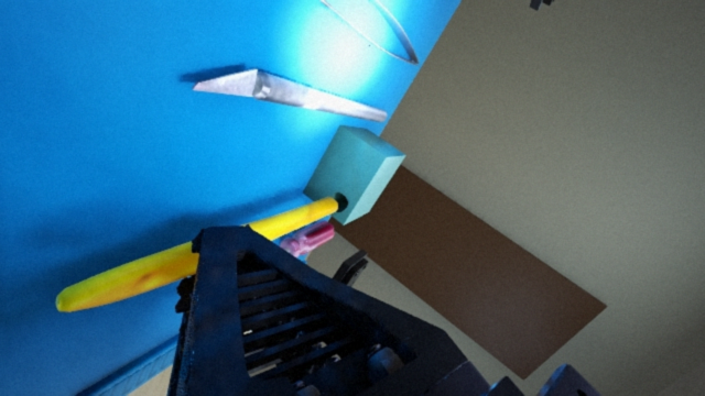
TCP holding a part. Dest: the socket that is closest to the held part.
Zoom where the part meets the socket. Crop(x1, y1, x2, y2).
crop(260, 140, 380, 260)
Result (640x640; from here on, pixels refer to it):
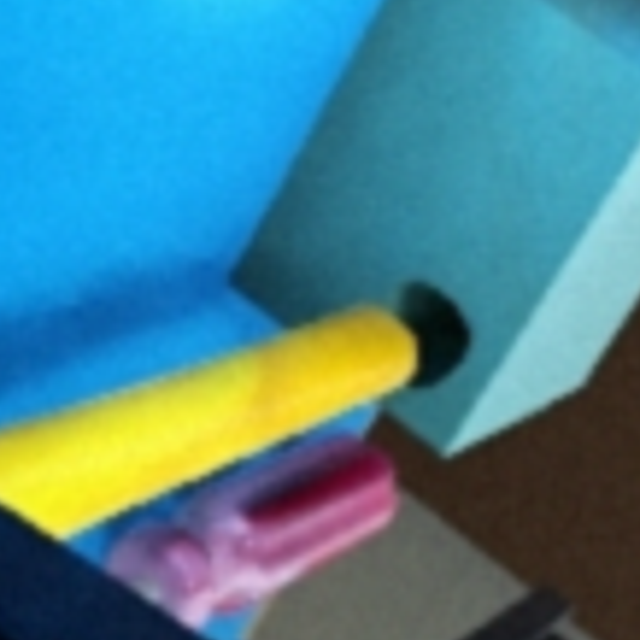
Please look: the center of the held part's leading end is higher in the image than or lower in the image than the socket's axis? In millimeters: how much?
higher, 0.2 mm
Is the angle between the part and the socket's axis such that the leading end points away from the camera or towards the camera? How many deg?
towards, 10 deg
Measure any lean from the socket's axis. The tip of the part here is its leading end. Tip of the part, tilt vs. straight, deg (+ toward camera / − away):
10°
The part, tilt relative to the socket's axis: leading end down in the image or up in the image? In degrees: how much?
up, 1 deg
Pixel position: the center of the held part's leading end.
x=390, y=342
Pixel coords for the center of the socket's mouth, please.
x=418, y=334
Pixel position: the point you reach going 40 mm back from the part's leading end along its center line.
x=94, y=456
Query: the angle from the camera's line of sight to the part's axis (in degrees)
39 deg
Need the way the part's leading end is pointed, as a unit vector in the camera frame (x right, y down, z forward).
[0.54, -0.21, 0.82]
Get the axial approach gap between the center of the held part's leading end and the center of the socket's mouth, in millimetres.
6.4 mm
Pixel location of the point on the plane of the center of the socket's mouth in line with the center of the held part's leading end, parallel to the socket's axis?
x=419, y=331
